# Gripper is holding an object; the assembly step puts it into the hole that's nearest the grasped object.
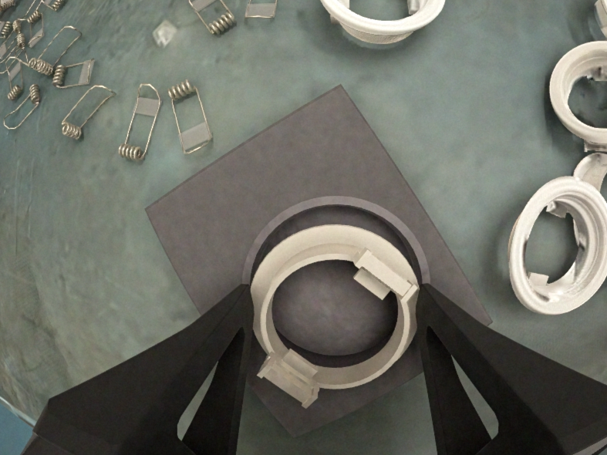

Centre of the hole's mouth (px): [336, 291]
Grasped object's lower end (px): [334, 309]
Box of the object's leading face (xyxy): [249, 224, 420, 383]
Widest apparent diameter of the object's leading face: 171 px
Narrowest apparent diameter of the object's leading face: 158 px
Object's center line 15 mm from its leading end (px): [335, 323]
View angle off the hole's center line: 13°
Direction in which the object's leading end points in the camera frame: [-0.01, 0.15, 0.99]
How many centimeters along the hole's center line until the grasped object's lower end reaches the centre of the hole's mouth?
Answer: Unclear from nearly end-on: about 0 to 0.7 cm. A side view would help.
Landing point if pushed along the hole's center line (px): [334, 307]
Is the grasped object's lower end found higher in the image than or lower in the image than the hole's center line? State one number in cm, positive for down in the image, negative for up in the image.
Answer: 0.6
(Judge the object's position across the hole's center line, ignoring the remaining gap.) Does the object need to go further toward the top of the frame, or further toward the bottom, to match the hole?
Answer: Further toward the top
